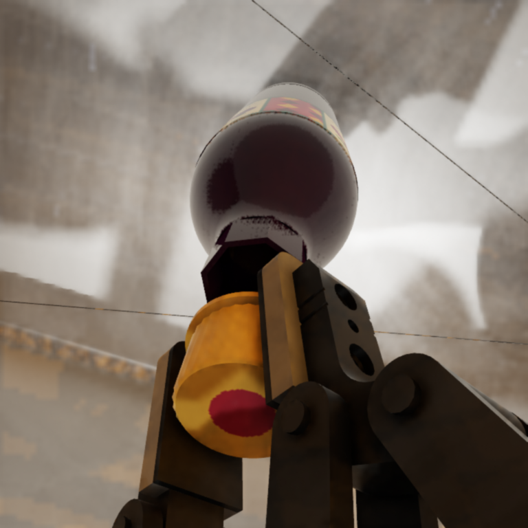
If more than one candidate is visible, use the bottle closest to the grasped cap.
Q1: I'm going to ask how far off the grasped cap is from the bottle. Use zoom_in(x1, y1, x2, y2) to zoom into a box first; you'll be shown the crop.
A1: zoom_in(70, 190, 350, 470)
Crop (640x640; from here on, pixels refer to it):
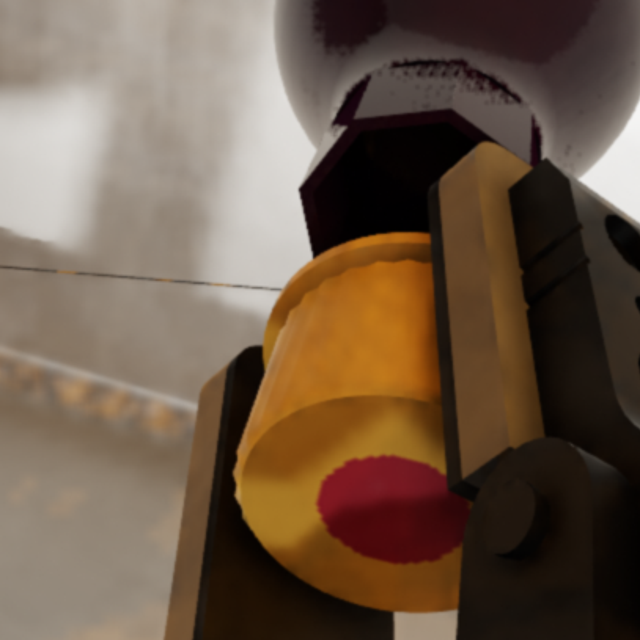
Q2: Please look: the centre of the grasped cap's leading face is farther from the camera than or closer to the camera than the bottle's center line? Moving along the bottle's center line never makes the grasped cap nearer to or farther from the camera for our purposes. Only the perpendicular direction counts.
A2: Farther
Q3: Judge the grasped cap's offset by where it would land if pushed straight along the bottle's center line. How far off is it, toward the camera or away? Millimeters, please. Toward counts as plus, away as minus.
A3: -12.2 mm
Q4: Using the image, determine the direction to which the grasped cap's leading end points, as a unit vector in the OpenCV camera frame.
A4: [0.11, -0.53, 0.84]
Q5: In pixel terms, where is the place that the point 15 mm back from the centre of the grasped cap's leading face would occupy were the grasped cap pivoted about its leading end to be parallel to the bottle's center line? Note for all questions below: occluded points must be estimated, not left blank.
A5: [407, 451]
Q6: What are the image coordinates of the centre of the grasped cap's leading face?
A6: [423, 362]
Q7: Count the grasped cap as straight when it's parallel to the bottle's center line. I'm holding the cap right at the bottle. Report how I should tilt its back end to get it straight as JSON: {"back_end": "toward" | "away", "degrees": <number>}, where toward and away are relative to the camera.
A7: {"back_end": "toward", "degrees": 9.2}
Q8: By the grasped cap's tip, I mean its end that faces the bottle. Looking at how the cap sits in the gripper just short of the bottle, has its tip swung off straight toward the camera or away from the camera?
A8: Its tip has swung 9.2° toward the camera.
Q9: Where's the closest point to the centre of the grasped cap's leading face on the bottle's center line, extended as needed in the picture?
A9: [413, 254]
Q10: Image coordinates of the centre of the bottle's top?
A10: [420, 222]
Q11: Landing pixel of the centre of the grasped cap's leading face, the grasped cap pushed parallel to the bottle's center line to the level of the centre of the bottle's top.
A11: [429, 325]
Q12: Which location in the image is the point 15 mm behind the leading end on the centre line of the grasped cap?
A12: [402, 470]
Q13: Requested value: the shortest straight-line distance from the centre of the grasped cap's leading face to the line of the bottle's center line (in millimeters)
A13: 12.6 mm
